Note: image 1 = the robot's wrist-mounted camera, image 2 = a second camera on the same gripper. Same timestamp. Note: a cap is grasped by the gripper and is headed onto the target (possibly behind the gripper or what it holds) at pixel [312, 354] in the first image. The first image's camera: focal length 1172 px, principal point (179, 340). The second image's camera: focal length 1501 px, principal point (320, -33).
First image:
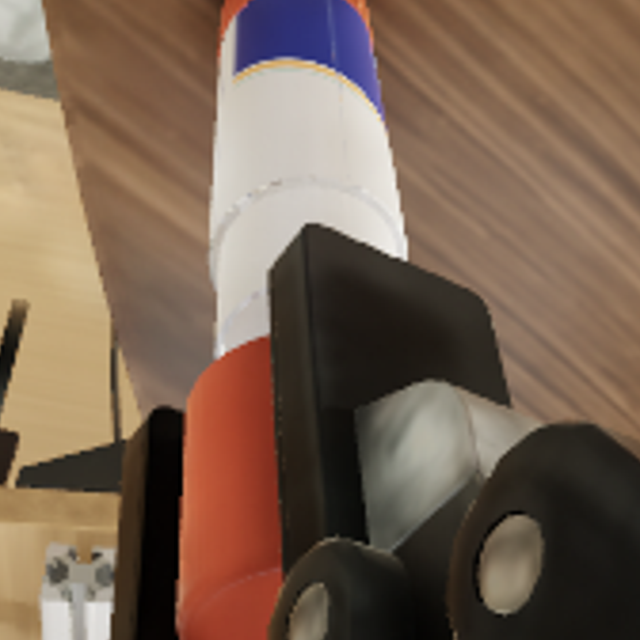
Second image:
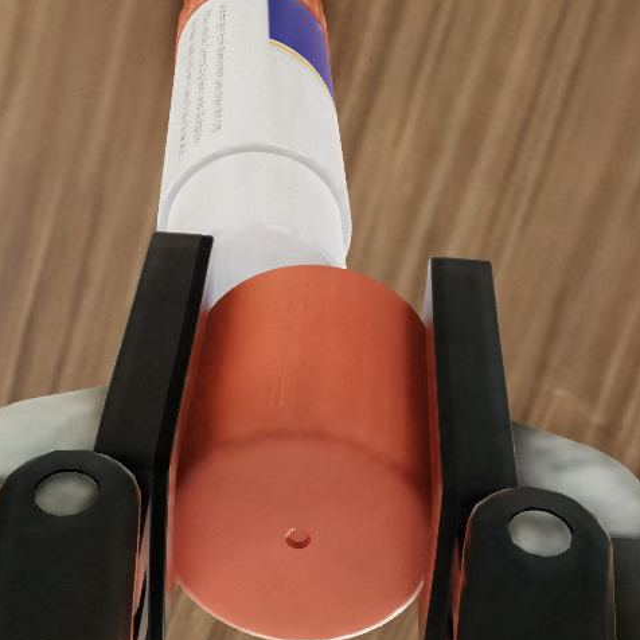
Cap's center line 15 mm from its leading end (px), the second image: (305, 461)
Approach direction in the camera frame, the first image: [0.05, -0.63, 0.78]
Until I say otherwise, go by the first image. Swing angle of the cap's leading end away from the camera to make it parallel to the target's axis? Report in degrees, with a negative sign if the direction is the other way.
7
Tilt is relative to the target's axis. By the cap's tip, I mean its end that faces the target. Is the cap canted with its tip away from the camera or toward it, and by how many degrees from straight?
Tip toward the camera, 7°
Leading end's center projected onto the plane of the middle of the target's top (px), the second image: (307, 278)
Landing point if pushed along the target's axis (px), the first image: (309, 305)
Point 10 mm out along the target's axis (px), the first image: (315, 410)
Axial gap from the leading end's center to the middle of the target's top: 19.0 mm
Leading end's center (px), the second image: (314, 368)
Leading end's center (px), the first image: (316, 416)
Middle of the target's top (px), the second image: (255, 307)
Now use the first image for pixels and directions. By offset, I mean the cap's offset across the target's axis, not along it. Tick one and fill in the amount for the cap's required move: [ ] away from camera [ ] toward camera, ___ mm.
Away from camera, 7.4 mm
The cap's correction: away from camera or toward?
Away from the camera.
